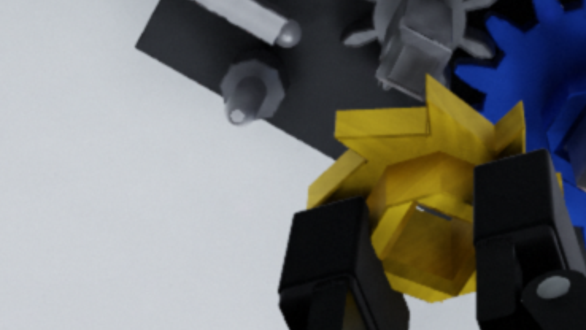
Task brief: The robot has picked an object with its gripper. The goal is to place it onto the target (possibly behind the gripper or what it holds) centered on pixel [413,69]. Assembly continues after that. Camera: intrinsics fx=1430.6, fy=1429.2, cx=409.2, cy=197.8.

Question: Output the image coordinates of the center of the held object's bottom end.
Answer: [434, 178]
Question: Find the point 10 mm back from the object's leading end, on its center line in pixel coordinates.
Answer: [435, 228]
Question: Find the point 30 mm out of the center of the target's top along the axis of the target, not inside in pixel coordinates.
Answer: [404, 129]
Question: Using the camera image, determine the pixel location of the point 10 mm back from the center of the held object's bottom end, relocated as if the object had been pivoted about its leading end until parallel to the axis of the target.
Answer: [432, 204]
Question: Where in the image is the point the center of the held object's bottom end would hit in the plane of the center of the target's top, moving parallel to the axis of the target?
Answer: [436, 136]
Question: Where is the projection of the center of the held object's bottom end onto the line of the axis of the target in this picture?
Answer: [408, 105]
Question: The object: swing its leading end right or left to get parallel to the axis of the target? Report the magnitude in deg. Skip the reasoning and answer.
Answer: right, 2°
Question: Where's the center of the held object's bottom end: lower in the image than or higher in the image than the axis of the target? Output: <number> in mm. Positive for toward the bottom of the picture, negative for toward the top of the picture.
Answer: +9
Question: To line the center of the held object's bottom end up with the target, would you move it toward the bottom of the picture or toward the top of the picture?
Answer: up
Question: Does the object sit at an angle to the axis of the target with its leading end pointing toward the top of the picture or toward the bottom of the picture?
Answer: up
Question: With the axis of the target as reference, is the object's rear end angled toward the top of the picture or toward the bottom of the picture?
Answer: down
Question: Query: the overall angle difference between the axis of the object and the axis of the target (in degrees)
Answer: 19°
